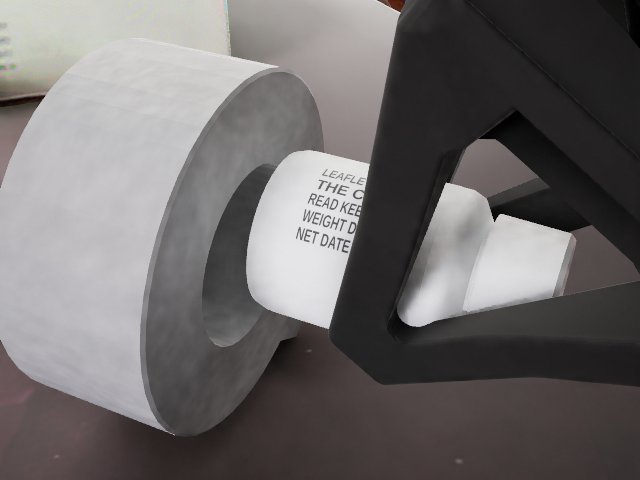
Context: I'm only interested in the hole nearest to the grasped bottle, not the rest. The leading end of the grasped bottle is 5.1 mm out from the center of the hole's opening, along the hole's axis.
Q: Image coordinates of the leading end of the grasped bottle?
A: (279, 227)

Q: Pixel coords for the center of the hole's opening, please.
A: (250, 255)

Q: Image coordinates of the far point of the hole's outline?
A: (283, 263)

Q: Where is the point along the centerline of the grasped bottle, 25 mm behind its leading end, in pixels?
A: (396, 259)

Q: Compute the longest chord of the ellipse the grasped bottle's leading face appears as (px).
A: 159

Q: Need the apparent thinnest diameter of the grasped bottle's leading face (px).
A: 58

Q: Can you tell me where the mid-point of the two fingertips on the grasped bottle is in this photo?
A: (382, 299)

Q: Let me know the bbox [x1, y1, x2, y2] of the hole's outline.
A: [201, 163, 291, 346]

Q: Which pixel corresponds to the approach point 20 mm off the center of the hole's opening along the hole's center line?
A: (340, 282)

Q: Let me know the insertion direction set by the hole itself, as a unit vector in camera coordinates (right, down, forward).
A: [-0.91, -0.26, 0.31]

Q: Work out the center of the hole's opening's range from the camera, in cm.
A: 16.7 cm

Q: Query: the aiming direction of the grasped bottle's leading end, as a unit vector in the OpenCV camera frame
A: [-0.91, -0.26, 0.31]

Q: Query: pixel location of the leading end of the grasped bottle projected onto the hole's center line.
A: (272, 262)

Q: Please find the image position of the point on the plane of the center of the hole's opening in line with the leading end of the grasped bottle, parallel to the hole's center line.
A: (257, 220)

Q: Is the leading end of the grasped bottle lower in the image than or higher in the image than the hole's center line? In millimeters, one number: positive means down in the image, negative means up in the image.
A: -7

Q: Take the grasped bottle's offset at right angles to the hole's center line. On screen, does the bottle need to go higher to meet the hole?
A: No

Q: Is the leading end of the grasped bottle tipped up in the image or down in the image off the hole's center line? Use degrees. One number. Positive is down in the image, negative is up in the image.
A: 0

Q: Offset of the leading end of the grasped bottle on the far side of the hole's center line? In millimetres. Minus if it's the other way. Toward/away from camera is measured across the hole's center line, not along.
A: -2

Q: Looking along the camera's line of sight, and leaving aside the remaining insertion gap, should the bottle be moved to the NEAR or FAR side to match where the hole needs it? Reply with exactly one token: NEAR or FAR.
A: FAR
